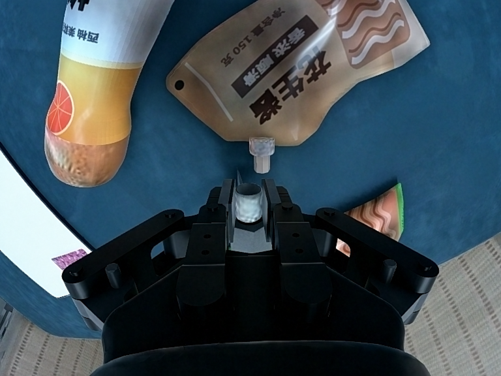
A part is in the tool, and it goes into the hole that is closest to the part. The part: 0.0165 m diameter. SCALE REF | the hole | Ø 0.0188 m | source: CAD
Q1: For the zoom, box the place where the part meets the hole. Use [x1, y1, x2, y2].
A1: [200, 160, 300, 260]
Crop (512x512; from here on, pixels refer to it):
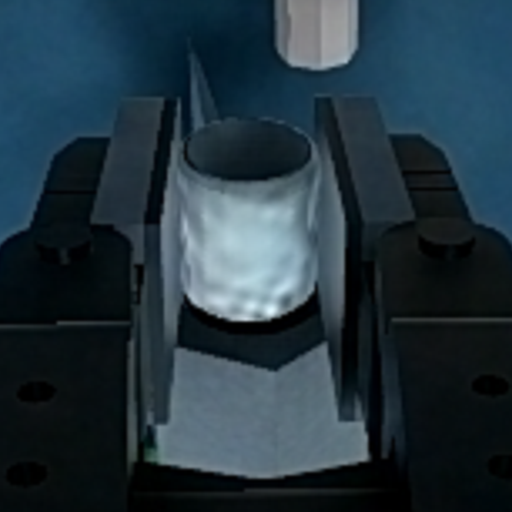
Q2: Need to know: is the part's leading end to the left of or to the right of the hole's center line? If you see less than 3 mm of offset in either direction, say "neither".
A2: neither
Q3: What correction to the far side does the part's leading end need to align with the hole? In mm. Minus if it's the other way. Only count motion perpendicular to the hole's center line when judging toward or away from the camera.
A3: +6
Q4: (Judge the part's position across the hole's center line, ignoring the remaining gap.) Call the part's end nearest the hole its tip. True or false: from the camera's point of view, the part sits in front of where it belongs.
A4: True
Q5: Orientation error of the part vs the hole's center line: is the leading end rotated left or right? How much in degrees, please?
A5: 1 degree left
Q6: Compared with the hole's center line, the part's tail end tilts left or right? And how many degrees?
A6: 1 degree right
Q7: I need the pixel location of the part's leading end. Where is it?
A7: (248, 284)
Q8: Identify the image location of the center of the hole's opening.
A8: (253, 284)
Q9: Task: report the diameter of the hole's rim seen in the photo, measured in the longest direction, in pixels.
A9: 150
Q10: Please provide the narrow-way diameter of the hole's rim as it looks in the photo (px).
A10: 97
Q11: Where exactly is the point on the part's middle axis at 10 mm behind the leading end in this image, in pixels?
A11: (247, 216)
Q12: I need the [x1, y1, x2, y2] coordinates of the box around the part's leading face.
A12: [180, 244, 316, 328]
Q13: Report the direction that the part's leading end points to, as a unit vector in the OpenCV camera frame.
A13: [0.00, 0.85, 0.52]
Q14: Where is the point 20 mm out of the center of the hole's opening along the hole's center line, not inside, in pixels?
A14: (250, 154)
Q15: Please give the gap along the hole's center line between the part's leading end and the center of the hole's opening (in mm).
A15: 5
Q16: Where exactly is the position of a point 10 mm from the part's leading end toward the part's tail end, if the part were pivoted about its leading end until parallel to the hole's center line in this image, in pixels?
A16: (246, 218)
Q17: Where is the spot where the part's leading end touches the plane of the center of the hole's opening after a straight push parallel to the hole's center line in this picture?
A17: (249, 316)
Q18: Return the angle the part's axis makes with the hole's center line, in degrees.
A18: 3
